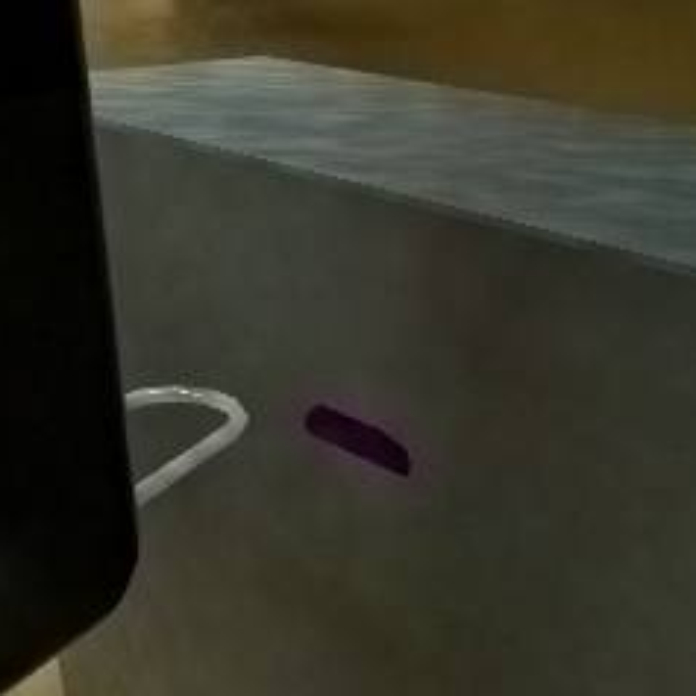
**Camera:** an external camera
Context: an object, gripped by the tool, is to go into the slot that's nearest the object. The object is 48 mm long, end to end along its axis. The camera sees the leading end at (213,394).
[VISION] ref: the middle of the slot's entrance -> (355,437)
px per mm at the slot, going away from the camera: 8.5
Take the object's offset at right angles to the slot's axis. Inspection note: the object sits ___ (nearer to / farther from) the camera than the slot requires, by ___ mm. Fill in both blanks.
Nearer to, 4.3 mm
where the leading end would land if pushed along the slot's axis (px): (368,345)
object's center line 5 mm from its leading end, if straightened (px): (150,413)
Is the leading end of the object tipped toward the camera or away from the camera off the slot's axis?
away
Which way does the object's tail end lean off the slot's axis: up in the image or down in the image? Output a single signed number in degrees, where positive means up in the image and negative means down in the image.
-9
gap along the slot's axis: 14.4 mm
